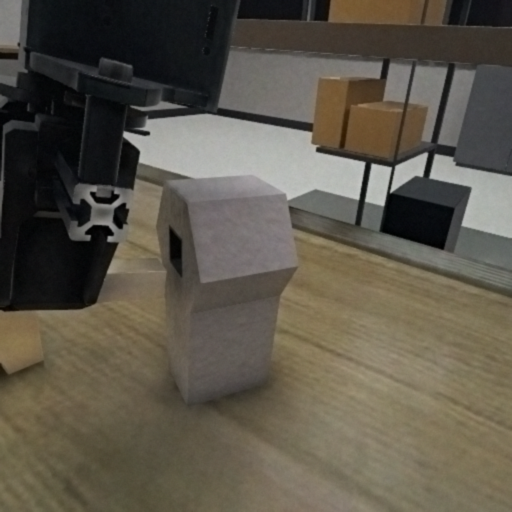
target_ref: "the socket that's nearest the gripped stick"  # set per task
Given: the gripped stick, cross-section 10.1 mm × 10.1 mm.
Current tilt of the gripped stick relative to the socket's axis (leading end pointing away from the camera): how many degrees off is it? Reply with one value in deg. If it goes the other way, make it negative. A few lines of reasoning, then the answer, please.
If it were straight, the gripped stick would be seen about 76° from end-on
It's seen about 71° from end-on
Its tail end leans 76 - 71 = 5° toward the camera, so its leading end points away from the camera
Final answer: +5
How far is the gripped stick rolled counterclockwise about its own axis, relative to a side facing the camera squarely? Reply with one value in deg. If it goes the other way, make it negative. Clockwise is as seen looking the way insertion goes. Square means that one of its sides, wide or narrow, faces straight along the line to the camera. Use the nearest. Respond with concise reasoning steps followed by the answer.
Across its leading end, its midline runs from [158, 291] to [162, 263]
Square to the camera, that would run from [161, 292] to [159, 262]
So it's rolled about 28° clockwise
Final answer: -28
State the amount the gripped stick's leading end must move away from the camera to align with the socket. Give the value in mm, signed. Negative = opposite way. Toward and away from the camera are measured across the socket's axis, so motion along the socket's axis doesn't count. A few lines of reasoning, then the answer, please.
Leading end at [160, 277], socket at [175, 251]
Gap along the axis ≈ 4.8 mm
Pushed straight in, it lands at [174, 275]
Its miss has a component of 4.7 px away from the camera
Scale that way ≈ 0.83 px/mm
Offset = 4.7 / 0.83 = 5.7 mm
Final answer: -5.7
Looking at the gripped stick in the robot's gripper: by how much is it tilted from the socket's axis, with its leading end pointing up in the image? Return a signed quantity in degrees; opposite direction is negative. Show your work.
Leading end at [160, 277]
10 mm back along its center line: [130, 279]
If it were straight, that would be at [129, 282]
The difference has a component of 3.5 px up in the image
At about 3.13 px/mm, that's 3.5 / 3.13 = 1.1 mm
Its tail end leans asin(1.1 / 10) = 6° that way, so its leading end points down in the image
Final answer: -6
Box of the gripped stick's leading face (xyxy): [154, 257, 167, 298]
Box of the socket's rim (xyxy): [169, 227, 181, 274]
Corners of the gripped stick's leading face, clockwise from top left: [157, 257], [167, 270], [163, 298], [154, 284]
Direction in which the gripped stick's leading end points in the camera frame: [0.86, -0.02, 0.51]
